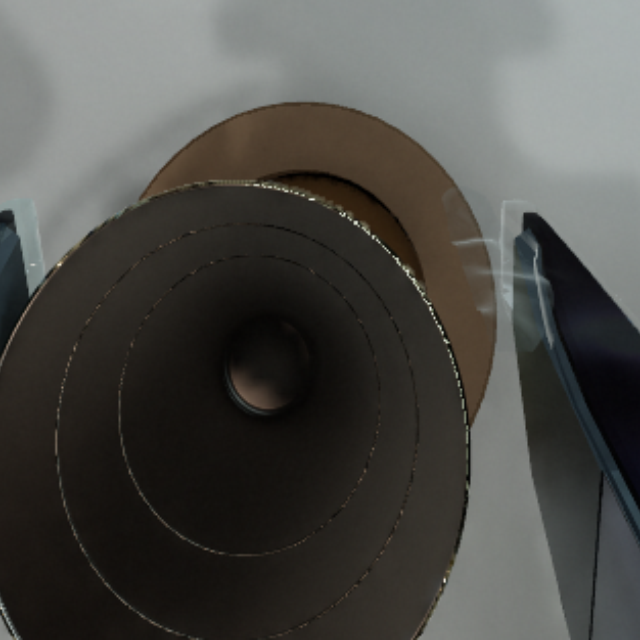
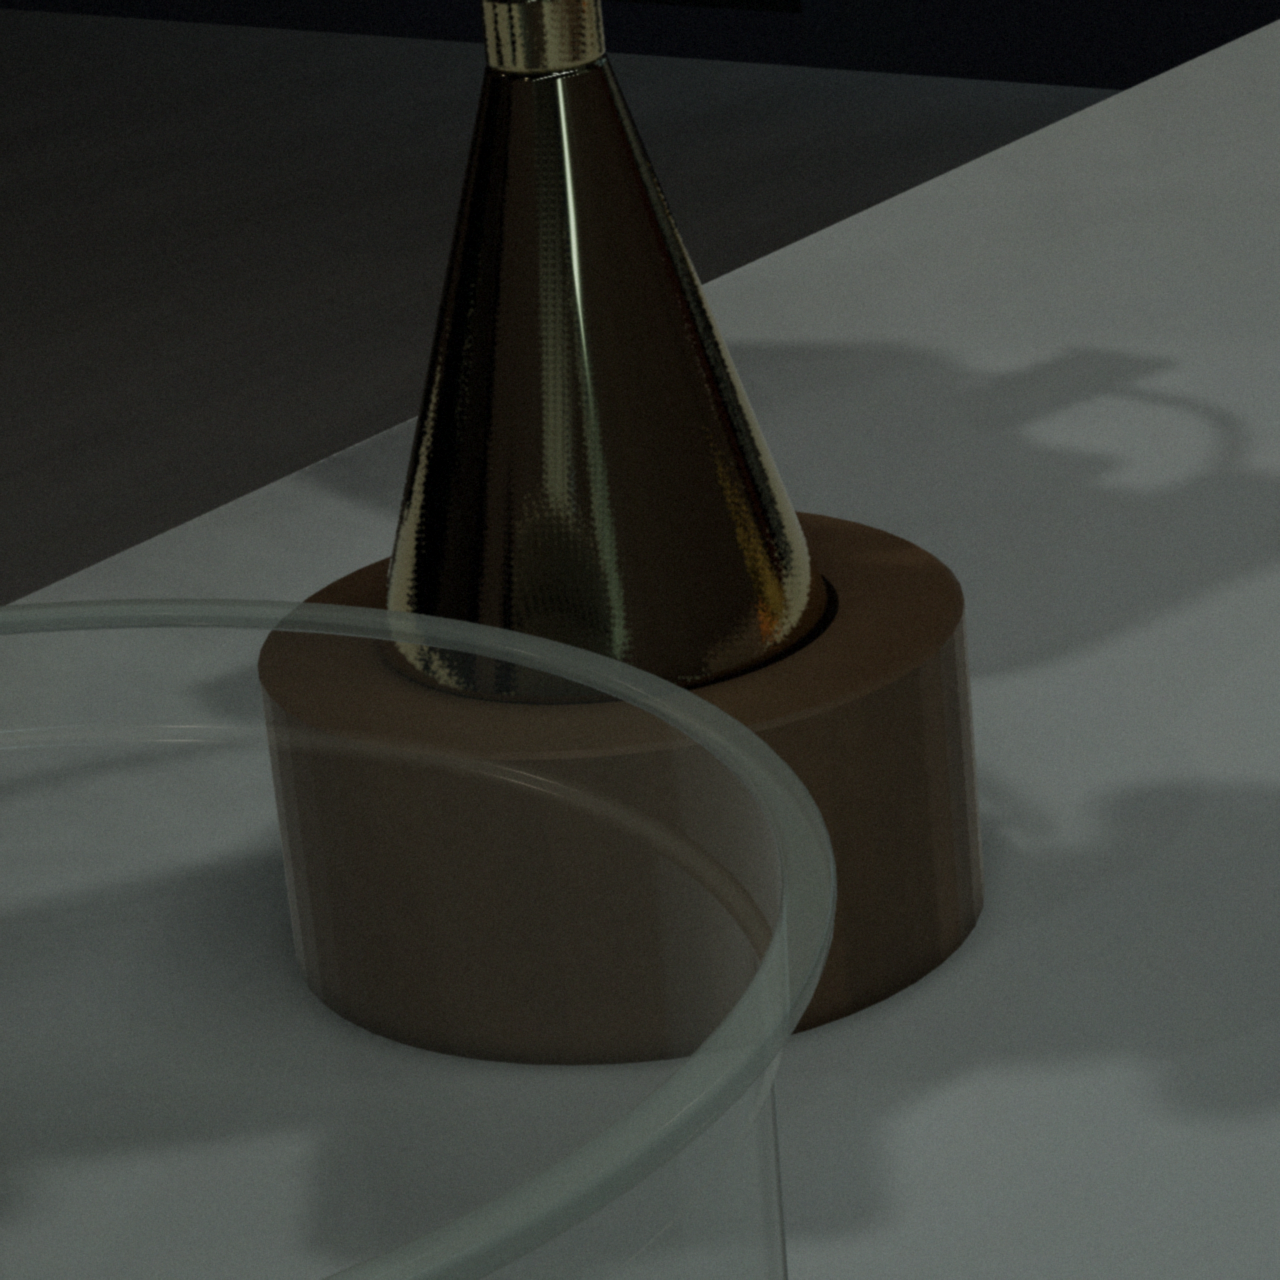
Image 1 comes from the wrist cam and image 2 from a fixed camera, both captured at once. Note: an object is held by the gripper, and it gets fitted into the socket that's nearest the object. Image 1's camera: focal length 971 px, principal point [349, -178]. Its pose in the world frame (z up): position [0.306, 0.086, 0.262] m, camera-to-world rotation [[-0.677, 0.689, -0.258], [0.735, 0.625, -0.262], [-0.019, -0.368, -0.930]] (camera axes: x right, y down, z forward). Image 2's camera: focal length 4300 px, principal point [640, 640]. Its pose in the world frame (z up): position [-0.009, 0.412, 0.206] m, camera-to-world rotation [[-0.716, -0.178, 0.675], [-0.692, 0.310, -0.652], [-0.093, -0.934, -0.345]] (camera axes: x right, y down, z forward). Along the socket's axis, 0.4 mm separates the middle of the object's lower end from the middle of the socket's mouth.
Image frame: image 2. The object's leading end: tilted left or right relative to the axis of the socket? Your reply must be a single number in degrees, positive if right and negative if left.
-0.2

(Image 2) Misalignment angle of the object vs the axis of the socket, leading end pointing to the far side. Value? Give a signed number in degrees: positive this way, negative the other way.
0.6

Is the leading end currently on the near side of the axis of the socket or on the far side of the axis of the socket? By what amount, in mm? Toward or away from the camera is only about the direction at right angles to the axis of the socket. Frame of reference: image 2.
0 mm

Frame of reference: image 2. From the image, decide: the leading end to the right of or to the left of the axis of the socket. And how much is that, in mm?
Left, 1 mm
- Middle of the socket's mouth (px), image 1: [299, 305]
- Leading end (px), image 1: [301, 309]
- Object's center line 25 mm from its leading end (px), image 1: [293, 322]
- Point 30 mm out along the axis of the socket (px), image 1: [288, 321]
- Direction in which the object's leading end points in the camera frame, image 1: [0.01, 0.37, 0.93]
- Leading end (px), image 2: [602, 618]
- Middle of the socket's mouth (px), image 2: [609, 619]
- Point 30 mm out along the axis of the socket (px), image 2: [584, 372]
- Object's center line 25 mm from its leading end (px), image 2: [581, 412]
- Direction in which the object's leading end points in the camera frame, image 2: [0.09, 0.93, 0.36]
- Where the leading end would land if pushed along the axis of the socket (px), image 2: [602, 621]
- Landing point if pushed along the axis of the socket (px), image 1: [301, 309]
